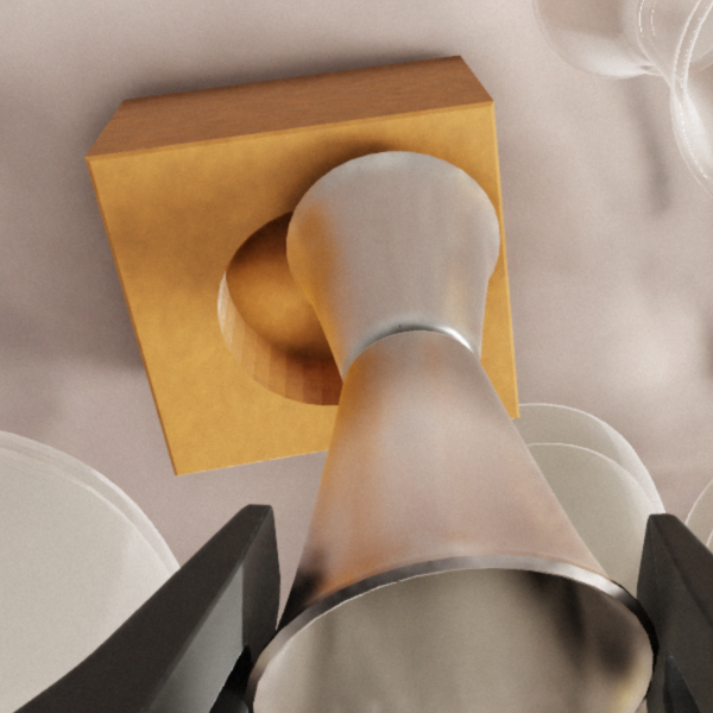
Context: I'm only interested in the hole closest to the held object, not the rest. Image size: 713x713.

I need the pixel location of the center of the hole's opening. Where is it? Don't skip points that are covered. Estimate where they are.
x=333, y=309
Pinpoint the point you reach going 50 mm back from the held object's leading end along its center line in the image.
x=421, y=436
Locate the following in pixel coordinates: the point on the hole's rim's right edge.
x=445, y=293
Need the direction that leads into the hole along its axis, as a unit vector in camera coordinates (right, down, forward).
[-0.15, -0.41, 0.90]
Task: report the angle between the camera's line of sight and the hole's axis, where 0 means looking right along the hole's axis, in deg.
27°
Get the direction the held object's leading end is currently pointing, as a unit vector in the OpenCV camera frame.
[-0.13, -0.55, 0.82]
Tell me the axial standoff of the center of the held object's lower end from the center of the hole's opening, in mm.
4 mm
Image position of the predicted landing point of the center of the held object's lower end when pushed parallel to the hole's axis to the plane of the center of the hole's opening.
x=392, y=237
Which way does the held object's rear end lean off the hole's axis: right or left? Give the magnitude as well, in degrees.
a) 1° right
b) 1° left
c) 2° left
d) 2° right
c
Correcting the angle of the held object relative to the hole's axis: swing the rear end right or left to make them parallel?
Right
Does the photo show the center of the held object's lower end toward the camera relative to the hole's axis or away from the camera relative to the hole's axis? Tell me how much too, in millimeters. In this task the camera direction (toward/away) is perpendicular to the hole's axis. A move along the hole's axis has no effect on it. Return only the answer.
Toward, 13 mm
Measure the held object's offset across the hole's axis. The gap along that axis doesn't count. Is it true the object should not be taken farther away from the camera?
No
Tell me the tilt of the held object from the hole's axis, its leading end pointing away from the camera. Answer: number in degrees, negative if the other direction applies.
-9
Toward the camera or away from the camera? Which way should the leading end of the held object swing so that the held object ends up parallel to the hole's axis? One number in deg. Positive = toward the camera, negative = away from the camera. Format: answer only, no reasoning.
-9
